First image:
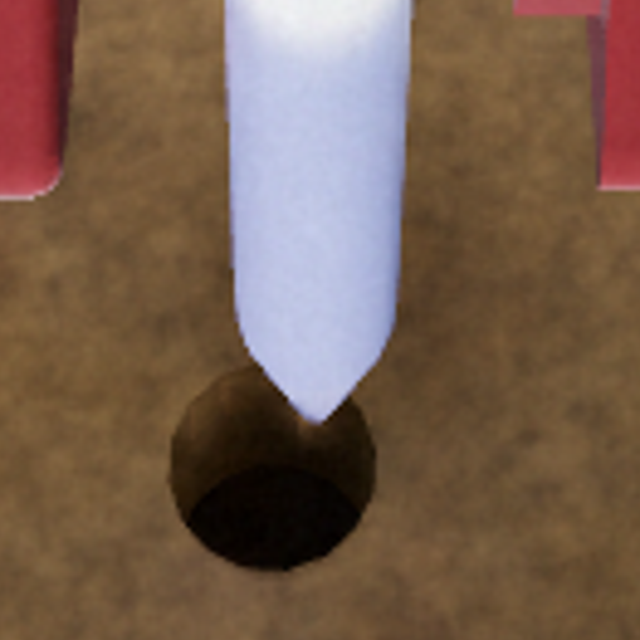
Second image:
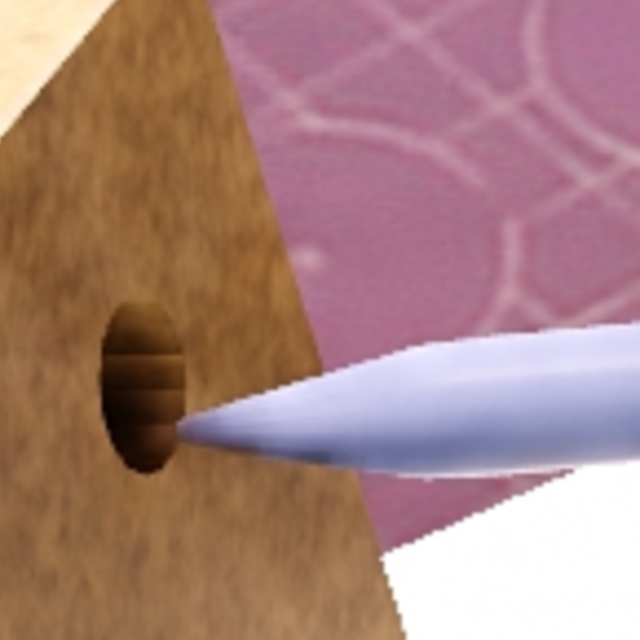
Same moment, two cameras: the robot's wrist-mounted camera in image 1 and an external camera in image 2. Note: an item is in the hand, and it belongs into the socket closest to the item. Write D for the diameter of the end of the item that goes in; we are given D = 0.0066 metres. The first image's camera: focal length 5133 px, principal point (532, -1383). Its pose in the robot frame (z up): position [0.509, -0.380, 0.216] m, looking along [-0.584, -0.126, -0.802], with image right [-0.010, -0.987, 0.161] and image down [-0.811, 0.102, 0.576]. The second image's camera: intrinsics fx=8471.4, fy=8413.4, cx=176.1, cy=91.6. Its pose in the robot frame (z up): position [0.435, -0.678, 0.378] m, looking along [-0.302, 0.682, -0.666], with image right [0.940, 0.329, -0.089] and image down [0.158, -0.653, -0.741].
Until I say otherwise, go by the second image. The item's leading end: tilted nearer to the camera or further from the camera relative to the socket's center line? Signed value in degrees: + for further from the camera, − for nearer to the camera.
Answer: 2

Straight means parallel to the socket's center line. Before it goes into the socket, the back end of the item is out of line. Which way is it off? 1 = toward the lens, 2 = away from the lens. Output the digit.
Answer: 1

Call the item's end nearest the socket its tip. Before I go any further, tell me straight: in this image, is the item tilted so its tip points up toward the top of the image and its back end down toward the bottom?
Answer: No

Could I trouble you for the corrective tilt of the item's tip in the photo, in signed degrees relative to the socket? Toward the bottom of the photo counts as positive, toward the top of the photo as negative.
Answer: -3°
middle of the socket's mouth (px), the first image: (272, 465)
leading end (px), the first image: (315, 404)
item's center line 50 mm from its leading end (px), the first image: (318, 11)
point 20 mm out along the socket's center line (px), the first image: (270, 306)
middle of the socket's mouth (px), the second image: (143, 384)
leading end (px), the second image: (184, 433)
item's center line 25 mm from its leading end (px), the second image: (615, 395)
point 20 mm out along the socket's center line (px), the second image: (489, 369)
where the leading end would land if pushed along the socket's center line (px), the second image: (139, 435)
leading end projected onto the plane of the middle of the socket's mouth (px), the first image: (315, 424)

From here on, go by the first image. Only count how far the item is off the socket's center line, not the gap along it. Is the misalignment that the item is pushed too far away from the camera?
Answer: Yes

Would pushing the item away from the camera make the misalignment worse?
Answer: Yes

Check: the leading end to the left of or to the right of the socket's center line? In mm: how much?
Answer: right, 2.0 mm

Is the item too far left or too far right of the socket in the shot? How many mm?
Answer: Right, 2.0 mm
